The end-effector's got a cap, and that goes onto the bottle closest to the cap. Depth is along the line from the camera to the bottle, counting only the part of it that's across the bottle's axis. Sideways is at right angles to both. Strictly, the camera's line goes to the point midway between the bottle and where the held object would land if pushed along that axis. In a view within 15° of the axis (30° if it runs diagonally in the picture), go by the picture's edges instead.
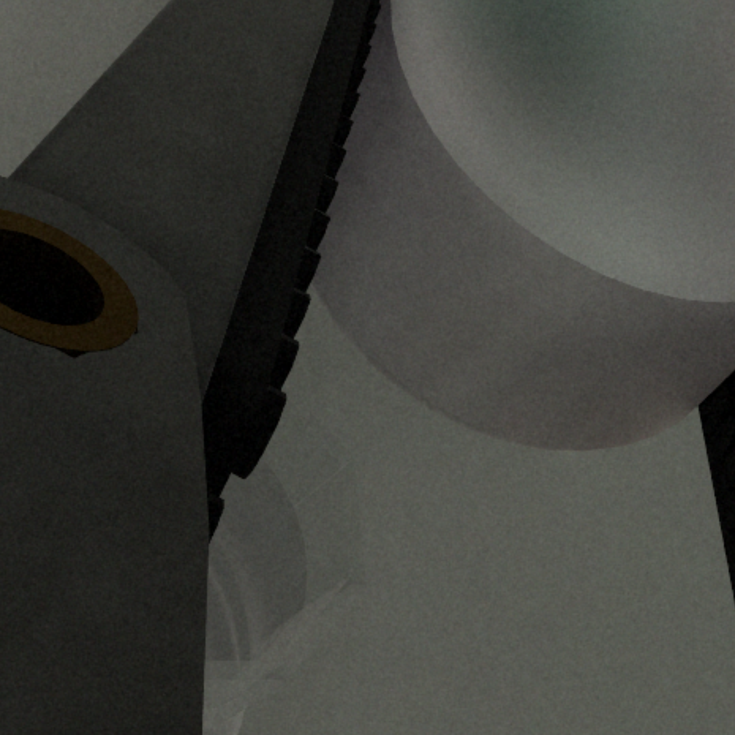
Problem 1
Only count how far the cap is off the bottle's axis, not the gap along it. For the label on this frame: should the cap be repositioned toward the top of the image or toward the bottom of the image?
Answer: Bottom
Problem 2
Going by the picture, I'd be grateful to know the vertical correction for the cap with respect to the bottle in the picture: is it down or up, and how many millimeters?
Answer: Down, 1 mm
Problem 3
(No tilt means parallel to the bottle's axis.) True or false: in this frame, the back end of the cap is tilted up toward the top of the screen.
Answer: True
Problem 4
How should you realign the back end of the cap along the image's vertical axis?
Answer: Tilt it down
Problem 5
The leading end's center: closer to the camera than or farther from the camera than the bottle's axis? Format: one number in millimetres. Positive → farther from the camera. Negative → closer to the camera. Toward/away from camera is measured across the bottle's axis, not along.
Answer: 9
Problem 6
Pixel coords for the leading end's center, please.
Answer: (502, 241)
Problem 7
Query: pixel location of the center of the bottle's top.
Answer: (211, 511)
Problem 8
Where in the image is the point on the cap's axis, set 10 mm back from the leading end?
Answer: (569, 156)
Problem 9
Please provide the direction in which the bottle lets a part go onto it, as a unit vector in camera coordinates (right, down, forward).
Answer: [-0.43, 0.52, 0.74]
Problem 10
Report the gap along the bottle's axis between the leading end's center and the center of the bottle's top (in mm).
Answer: 37
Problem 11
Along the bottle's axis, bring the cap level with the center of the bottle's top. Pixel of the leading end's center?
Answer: (279, 438)
